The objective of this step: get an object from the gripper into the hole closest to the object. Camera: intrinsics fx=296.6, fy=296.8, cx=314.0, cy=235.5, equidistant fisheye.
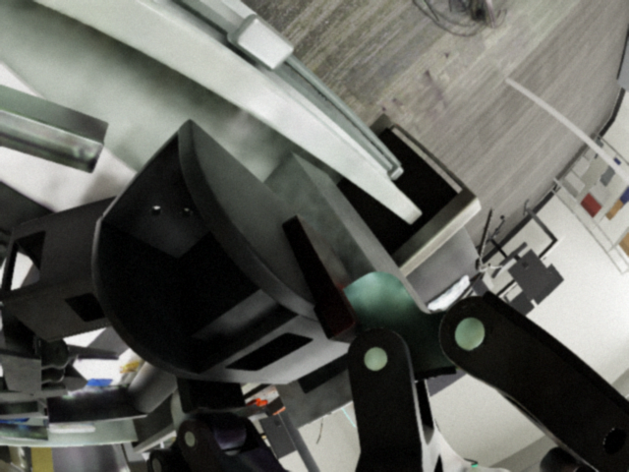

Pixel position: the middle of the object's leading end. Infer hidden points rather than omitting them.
(309, 313)
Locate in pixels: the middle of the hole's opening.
(316, 324)
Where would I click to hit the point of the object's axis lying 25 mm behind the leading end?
(275, 300)
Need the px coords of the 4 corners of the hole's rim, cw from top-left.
(263, 309), (328, 248), (387, 342), (304, 394)
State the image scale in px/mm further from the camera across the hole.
1.8
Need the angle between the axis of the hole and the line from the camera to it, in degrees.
36°
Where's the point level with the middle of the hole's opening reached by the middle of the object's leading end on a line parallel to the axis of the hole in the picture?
(319, 313)
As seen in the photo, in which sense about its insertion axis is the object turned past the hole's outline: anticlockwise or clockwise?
clockwise
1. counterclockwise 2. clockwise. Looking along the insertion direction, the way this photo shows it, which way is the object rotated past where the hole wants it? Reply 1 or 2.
2
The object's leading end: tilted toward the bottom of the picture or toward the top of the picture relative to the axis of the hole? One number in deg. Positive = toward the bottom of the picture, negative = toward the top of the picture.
11
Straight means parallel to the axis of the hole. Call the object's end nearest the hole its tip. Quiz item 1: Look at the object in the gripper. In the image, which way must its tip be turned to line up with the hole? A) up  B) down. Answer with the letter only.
A
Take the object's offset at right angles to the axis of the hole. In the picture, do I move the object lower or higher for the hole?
Move it lower in the picture.
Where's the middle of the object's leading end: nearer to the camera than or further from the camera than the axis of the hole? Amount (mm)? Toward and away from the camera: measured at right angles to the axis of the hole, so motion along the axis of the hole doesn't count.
nearer, 2 mm
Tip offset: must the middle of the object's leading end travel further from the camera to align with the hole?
yes
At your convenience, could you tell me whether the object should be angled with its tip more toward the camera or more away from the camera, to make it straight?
Toward
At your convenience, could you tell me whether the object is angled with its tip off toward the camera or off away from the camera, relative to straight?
Away
